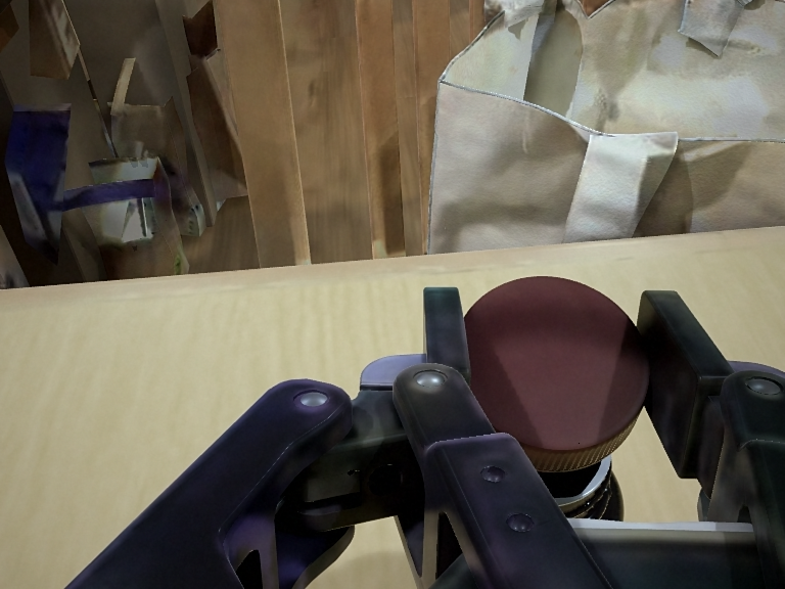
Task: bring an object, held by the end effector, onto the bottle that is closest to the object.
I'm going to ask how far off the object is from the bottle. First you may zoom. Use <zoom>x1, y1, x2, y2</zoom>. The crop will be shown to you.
<zoom>340, 209, 720, 589</zoom>
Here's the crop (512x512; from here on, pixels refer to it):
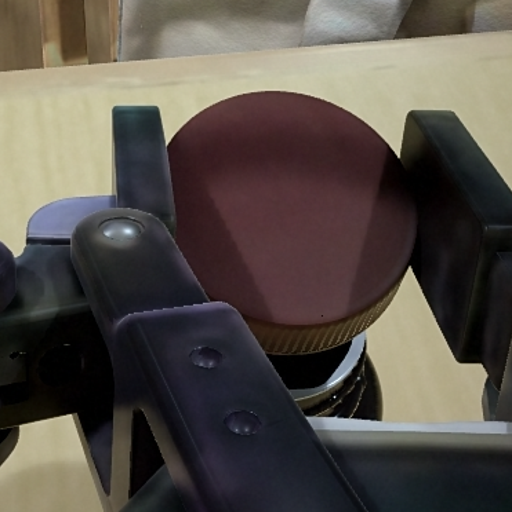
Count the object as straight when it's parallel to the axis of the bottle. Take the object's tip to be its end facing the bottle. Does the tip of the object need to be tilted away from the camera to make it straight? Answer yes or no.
no
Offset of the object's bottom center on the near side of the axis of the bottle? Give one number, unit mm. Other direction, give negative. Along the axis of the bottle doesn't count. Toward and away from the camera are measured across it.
+2.9
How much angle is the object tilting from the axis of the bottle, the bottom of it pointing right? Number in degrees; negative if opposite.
-6
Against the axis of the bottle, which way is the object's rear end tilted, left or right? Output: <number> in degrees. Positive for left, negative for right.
-6
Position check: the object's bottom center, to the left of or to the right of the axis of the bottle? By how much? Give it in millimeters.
0.2 mm left
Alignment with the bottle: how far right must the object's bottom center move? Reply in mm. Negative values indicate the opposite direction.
+0.2
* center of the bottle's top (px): (265, 315)
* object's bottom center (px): (273, 229)
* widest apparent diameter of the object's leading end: 266 px
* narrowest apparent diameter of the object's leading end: 230 px
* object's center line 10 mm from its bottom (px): (284, 202)
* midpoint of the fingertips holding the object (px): (272, 160)
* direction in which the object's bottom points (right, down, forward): [0.00, 0.52, 0.85]
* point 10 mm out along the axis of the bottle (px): (269, 279)
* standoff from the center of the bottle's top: 25.6 mm
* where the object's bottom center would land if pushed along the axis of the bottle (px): (262, 327)
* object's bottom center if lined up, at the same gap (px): (276, 217)
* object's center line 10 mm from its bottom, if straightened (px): (278, 186)
